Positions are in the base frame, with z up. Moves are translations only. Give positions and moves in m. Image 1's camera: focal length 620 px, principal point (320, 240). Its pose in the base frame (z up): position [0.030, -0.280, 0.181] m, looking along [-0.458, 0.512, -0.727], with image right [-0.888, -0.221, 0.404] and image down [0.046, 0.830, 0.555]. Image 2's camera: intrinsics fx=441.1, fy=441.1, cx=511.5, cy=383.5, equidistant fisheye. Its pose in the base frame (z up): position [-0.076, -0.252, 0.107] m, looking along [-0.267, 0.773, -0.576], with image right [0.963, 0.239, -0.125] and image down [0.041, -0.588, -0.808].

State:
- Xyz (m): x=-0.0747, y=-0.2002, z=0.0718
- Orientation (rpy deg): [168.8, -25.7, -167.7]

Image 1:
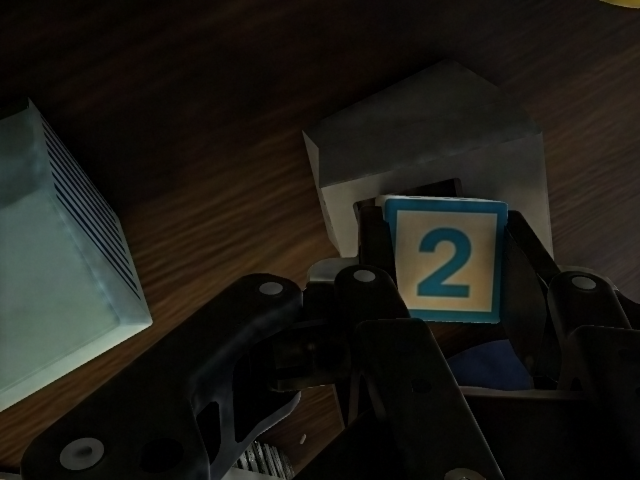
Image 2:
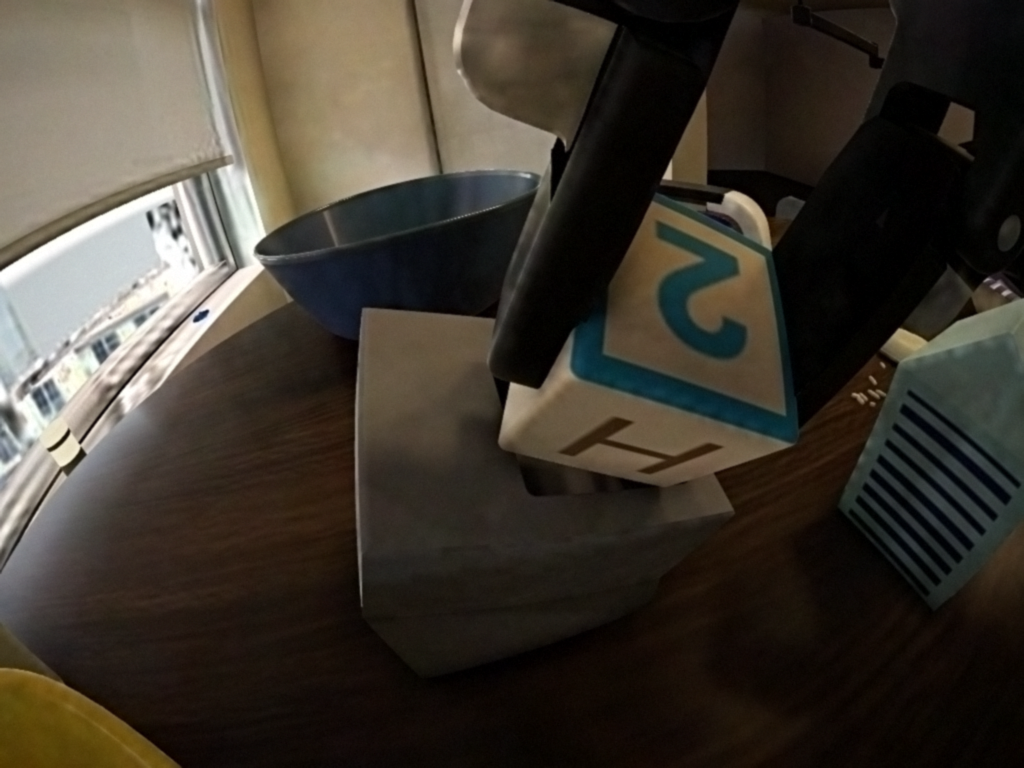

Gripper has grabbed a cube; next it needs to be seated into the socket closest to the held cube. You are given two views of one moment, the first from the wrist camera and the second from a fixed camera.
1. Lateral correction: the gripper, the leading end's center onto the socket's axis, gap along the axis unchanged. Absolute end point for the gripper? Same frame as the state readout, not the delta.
x=-0.0735, y=-0.1994, z=0.0713
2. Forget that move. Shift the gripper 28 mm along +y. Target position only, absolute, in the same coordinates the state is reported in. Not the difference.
x=-0.0747, y=-0.1722, z=0.0718
